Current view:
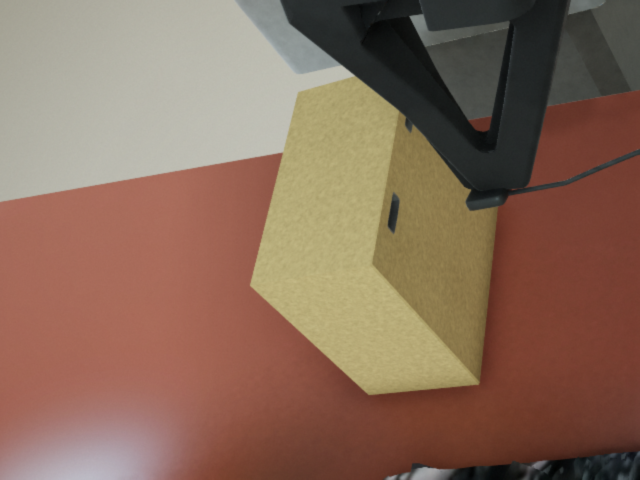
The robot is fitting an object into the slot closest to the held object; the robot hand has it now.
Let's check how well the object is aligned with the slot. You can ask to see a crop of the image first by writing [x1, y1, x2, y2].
[300, 10, 620, 330]
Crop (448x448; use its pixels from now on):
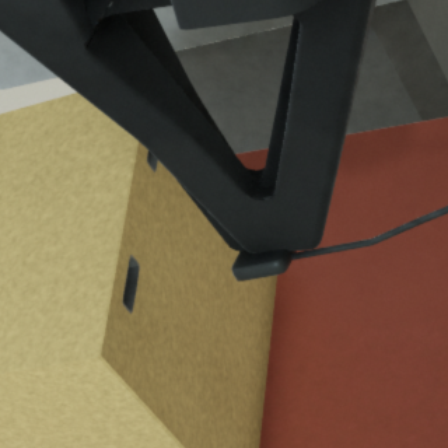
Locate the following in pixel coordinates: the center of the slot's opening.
[131, 284]
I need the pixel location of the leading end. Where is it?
[239, 261]
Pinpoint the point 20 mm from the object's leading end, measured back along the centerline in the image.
[335, 243]
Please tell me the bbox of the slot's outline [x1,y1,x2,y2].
[122, 255, 139, 313]
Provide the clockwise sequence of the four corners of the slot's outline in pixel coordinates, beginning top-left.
[130, 255], [139, 266], [132, 313], [122, 302]
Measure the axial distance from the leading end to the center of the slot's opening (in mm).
23.9
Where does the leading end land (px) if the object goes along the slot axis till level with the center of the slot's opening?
[131, 283]
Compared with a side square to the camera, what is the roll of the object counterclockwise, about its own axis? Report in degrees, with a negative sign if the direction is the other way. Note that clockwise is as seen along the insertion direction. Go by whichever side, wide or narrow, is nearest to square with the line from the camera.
28.0
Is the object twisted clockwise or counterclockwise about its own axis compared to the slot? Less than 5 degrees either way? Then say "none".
clockwise
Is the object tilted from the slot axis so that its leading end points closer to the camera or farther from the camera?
farther
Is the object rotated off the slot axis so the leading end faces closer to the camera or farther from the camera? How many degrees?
3.3 degrees farther
